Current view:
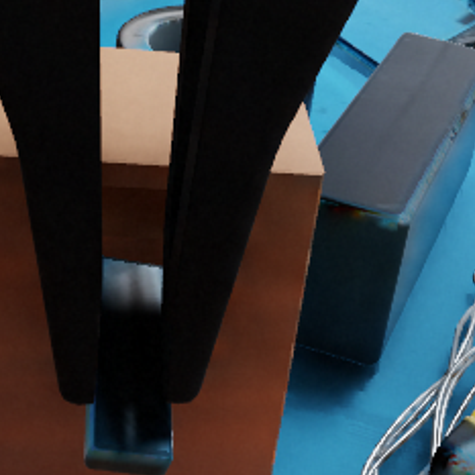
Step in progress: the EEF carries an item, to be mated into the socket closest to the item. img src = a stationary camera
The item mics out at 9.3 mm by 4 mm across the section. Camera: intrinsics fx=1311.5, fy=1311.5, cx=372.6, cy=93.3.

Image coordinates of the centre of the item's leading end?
(129, 268)
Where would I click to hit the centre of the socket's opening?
(142, 213)
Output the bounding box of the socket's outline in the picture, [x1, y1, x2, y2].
[91, 186, 192, 239]
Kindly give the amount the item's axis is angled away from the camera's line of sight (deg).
45.9°
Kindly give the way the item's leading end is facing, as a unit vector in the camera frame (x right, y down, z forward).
[-0.14, -0.62, 0.77]
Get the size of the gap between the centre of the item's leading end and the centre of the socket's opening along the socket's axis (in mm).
10.3 mm
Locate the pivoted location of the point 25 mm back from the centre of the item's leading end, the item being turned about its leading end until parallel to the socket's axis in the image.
(133, 397)
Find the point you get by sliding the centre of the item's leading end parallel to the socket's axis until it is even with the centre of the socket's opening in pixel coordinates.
(128, 225)
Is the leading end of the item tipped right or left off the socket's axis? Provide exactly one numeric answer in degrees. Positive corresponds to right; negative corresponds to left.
+1.4
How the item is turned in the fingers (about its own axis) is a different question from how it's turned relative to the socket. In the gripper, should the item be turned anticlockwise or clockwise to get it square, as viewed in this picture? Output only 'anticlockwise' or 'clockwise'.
anticlockwise
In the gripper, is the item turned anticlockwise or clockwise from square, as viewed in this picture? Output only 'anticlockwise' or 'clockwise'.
clockwise
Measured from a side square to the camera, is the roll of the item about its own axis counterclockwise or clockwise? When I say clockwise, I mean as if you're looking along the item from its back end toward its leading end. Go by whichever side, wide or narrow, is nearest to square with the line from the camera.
clockwise
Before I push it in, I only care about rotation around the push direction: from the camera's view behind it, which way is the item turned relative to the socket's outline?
Clockwise
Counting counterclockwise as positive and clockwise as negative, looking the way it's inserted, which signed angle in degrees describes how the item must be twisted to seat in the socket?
10.8°
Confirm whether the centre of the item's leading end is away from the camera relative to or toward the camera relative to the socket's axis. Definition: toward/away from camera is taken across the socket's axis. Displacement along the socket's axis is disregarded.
away
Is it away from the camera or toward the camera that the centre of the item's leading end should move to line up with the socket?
toward
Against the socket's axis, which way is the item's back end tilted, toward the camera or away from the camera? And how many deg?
away, 12.6°
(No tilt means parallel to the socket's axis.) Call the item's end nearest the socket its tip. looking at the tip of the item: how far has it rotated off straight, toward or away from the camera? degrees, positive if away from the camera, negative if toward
-12.6°
